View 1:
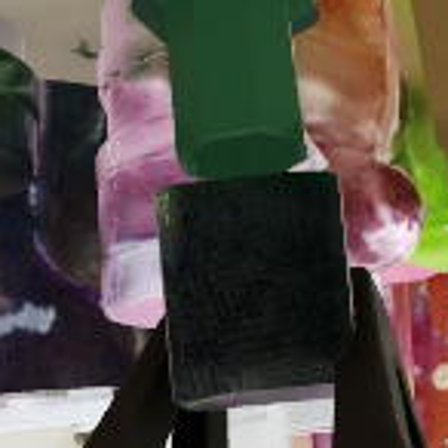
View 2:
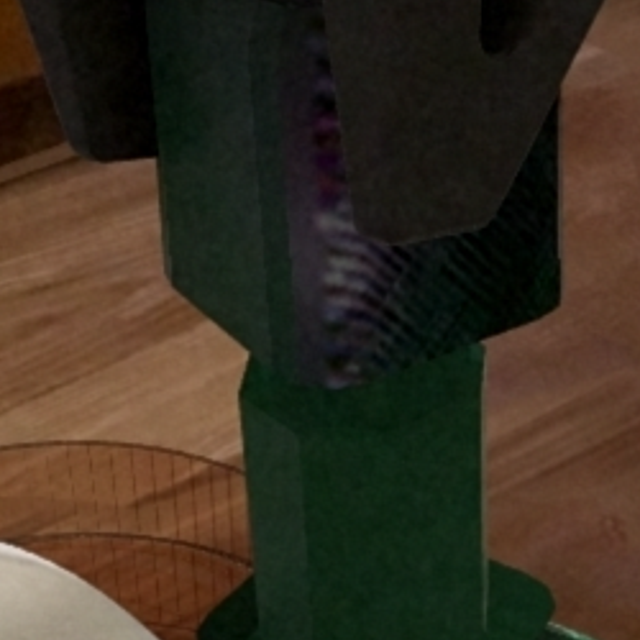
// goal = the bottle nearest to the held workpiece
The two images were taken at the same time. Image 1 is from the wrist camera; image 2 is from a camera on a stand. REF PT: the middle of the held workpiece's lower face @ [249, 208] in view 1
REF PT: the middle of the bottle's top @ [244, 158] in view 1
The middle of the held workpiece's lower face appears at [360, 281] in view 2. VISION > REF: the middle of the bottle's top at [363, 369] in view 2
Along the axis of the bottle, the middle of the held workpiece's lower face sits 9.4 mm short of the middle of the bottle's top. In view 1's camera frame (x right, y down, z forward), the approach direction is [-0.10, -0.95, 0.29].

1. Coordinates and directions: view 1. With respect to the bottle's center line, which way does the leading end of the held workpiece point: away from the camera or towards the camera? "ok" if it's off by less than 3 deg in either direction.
ok
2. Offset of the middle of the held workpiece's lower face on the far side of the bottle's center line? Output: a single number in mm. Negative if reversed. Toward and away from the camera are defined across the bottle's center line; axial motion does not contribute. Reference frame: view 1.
-0.1
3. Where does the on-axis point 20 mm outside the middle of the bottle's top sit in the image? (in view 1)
[256, 268]
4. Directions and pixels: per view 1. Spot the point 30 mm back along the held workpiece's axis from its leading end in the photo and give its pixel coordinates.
[266, 384]
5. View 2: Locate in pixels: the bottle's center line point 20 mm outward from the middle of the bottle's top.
[353, 176]
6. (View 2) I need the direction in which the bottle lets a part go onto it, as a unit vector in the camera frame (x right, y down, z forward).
[0.06, 0.85, 0.52]
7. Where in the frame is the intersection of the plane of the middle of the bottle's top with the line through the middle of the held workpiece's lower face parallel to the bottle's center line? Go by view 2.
[364, 369]
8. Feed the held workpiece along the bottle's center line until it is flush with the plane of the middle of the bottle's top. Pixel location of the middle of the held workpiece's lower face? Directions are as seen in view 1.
[244, 158]
